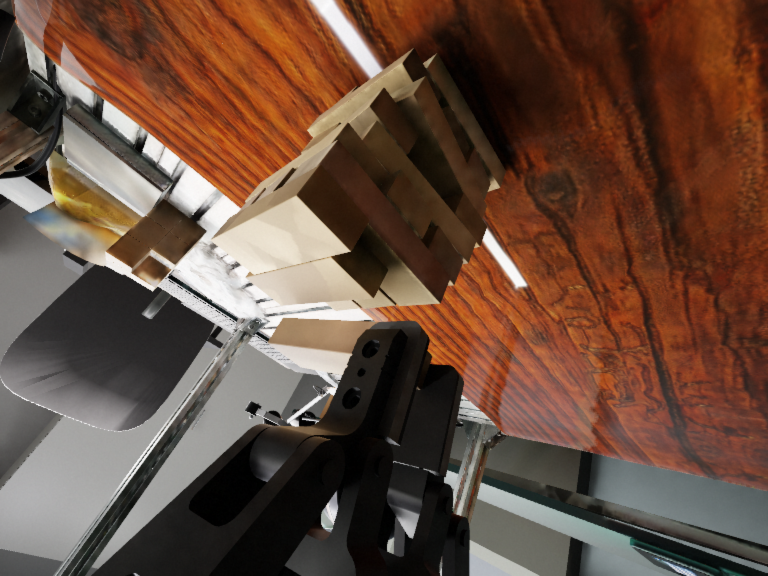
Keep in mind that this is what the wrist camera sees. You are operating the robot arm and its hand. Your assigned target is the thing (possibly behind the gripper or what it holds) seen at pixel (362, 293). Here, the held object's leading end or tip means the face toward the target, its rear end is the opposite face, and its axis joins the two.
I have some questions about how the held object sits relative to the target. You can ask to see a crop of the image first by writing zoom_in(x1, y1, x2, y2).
zoom_in(260, 130, 510, 380)
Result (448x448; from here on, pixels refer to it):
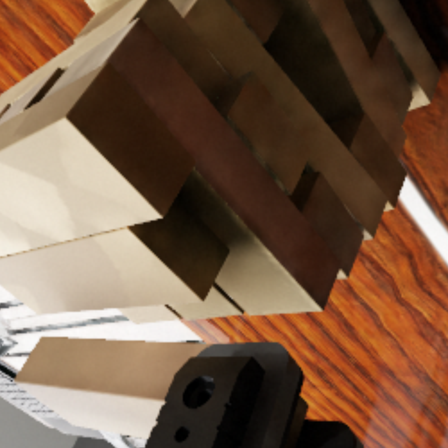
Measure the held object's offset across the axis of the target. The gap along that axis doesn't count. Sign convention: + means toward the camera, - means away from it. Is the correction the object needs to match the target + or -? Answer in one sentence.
The correction is -.
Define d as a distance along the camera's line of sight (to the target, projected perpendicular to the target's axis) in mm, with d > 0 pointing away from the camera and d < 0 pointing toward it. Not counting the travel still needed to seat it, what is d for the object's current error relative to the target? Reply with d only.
-3
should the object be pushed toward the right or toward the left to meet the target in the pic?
toward the left
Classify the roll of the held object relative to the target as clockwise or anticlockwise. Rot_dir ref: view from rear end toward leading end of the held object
clockwise
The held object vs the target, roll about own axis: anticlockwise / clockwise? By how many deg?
clockwise, 5 deg
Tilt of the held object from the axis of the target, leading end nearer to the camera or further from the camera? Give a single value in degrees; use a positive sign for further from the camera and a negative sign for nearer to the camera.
1
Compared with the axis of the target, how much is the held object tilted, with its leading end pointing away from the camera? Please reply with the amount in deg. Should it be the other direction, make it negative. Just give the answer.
1
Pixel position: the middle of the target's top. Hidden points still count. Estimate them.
(183, 292)
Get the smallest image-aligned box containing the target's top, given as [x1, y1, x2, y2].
[124, 259, 244, 319]
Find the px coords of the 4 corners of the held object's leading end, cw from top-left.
(40, 335), (258, 345), (310, 405), (96, 381)
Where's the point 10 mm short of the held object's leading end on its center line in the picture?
(144, 401)
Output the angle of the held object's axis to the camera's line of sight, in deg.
70 deg
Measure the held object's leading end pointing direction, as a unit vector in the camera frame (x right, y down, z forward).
[0.37, -0.79, 0.49]
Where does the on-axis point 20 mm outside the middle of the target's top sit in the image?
(151, 354)
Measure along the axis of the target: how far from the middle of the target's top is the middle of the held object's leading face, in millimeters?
23 mm
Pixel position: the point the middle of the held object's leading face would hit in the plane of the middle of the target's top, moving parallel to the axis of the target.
(198, 295)
